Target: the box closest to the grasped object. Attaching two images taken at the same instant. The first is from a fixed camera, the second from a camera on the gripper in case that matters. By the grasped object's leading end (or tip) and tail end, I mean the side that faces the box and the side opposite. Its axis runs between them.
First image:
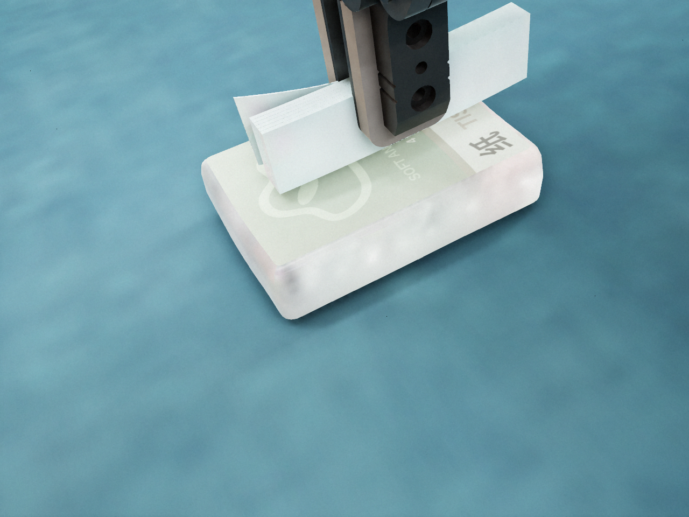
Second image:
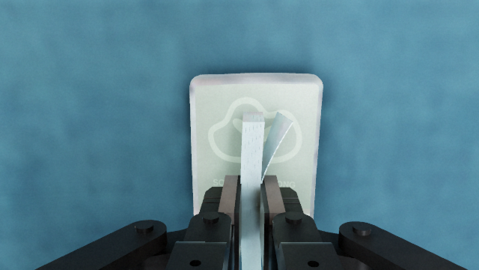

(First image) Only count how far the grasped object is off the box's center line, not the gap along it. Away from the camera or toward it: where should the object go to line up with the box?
Toward it

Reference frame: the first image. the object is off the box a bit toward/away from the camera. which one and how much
away, 4.6 mm

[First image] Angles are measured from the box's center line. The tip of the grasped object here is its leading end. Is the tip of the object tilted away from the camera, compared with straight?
Yes

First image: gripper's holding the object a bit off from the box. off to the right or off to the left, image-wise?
to the right
